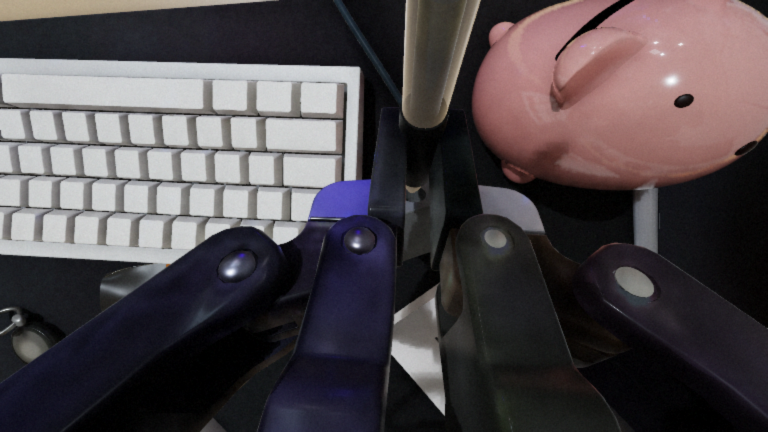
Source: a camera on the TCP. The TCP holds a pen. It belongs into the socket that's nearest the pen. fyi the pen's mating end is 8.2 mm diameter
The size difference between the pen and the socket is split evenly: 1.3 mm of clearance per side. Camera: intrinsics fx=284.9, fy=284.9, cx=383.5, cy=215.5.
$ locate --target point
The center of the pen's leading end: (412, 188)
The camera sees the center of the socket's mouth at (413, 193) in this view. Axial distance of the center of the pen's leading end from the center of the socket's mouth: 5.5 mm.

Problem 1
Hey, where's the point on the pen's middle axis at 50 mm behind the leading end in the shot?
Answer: (422, 121)
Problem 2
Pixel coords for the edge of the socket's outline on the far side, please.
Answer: (414, 185)
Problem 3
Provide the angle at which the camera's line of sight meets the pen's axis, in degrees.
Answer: 18°
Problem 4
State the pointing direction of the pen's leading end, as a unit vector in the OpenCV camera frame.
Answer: [0.05, 0.22, 0.97]
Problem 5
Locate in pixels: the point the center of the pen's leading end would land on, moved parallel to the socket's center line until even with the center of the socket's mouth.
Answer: (410, 198)
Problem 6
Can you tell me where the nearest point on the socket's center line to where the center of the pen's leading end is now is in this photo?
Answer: (414, 183)
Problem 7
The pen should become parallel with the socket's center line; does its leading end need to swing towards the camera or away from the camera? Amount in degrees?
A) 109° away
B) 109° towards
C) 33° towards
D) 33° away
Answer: C
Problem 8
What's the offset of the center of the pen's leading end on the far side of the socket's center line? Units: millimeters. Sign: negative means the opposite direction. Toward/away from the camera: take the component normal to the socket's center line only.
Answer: -3.5
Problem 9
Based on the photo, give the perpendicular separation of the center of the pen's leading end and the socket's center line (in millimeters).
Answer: 3.5 mm
